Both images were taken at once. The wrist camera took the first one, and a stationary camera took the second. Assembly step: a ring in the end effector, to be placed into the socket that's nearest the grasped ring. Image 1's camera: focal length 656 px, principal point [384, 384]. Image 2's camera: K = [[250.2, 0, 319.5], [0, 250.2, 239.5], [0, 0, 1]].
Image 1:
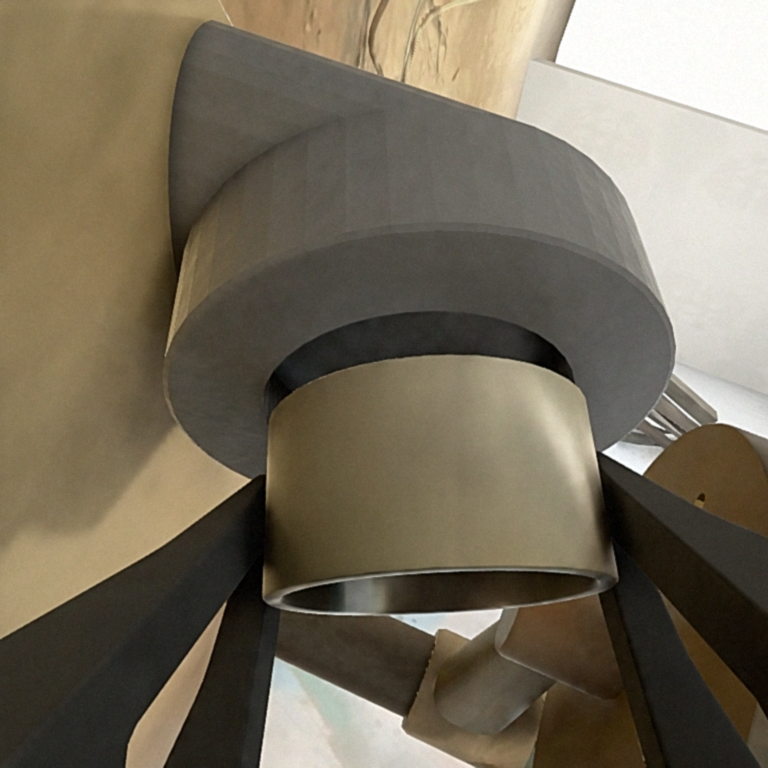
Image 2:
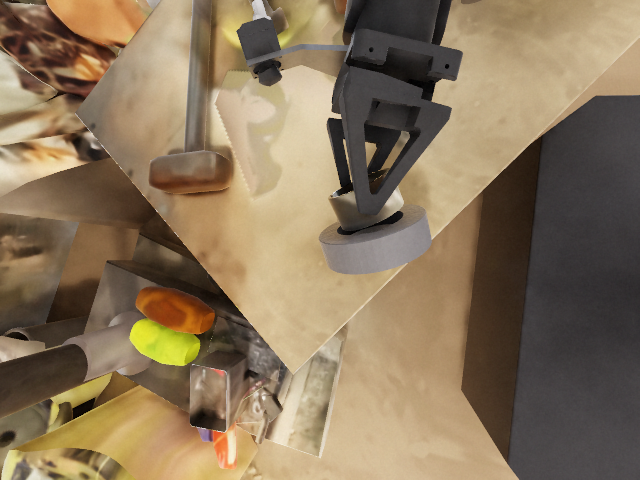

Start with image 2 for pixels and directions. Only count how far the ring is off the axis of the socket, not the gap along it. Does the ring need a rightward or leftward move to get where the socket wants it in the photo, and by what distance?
Leftward, 3.8 mm
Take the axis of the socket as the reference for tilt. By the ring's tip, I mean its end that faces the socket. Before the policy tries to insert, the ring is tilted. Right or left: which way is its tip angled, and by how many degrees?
Right, 9 degrees
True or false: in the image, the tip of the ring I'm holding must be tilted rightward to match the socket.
False
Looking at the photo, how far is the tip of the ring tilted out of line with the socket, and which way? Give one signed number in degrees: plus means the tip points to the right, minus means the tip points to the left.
9°
